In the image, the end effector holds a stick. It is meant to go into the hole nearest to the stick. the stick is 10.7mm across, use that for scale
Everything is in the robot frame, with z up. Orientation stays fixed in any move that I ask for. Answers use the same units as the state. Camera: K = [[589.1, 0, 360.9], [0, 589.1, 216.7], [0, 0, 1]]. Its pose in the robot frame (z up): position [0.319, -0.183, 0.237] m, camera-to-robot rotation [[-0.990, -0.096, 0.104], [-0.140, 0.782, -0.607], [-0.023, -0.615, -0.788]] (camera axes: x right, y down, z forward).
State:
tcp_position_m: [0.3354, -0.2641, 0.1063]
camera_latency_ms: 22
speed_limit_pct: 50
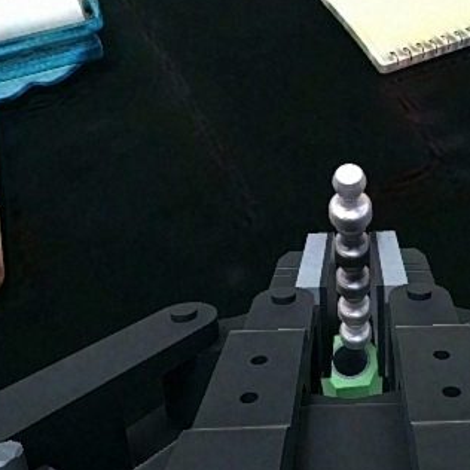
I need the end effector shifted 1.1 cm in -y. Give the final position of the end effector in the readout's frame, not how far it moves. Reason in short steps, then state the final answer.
Now at [0.3354, -0.2641, 0.1063]
Move by [0.0000, -0.0110, 0.0000]
x: 0.3354 + 0.0000 = 0.3354
y: -0.2641 - 0.0110 = -0.2751
z: 0.1063 + 0.0000 = 0.1063
Final answer: [0.3354, -0.2751, 0.1063]
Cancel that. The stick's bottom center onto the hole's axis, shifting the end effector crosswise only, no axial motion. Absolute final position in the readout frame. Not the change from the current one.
[0.3367, -0.2583, 0.1063]
